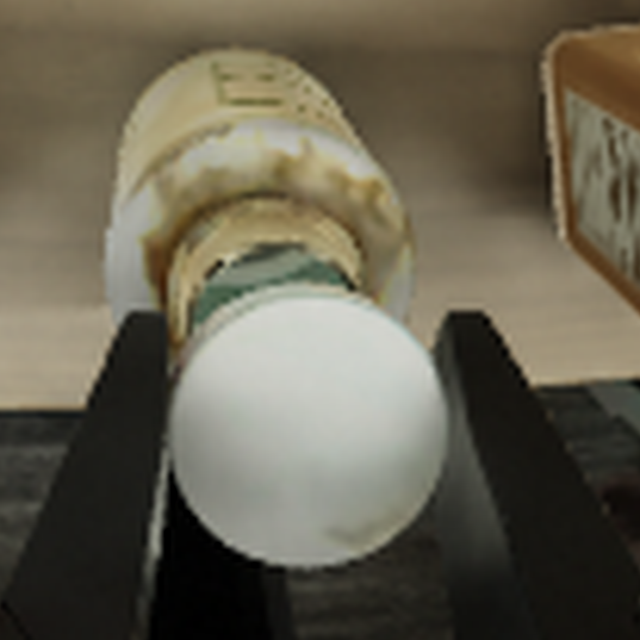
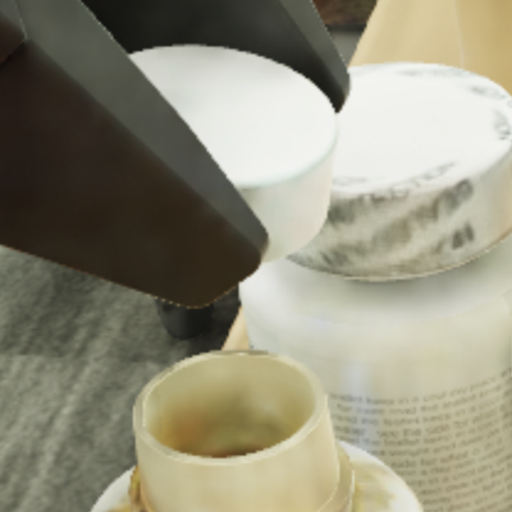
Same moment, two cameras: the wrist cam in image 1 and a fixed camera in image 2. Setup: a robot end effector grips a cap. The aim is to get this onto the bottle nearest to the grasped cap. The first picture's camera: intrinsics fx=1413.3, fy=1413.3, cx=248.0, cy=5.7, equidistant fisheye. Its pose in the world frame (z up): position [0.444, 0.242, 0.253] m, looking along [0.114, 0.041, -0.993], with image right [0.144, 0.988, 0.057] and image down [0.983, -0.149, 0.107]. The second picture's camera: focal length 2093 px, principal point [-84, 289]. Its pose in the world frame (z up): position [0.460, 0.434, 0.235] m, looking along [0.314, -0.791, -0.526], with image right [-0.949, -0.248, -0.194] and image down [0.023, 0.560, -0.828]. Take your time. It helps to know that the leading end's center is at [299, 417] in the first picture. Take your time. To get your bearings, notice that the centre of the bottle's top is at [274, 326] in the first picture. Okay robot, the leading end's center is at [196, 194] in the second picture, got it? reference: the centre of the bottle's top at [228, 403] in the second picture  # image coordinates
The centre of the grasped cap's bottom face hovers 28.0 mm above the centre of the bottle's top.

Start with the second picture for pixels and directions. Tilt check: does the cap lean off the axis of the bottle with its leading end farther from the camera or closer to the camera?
Farther

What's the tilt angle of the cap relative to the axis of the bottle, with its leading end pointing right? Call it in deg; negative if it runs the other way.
-14

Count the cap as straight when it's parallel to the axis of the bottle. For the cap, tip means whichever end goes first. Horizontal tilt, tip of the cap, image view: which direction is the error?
Left

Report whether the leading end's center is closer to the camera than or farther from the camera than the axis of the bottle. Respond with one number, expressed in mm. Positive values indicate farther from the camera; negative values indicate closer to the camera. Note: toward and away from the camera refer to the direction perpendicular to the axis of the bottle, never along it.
-0.3

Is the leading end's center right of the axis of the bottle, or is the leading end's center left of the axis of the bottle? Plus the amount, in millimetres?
Left, 0.1 mm
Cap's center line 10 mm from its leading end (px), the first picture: [309, 432]
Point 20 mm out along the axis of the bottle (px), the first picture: [288, 388]
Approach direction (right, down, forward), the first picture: [-0.06, -0.11, 0.99]
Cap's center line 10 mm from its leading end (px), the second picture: [208, 115]
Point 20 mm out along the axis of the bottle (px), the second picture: [206, 255]
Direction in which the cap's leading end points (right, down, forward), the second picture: [-0.04, 0.79, 0.62]
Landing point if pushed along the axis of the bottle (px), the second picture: [227, 405]
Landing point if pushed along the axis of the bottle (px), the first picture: [277, 326]

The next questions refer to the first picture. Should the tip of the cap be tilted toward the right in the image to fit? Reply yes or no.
yes

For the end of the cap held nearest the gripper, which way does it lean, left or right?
right
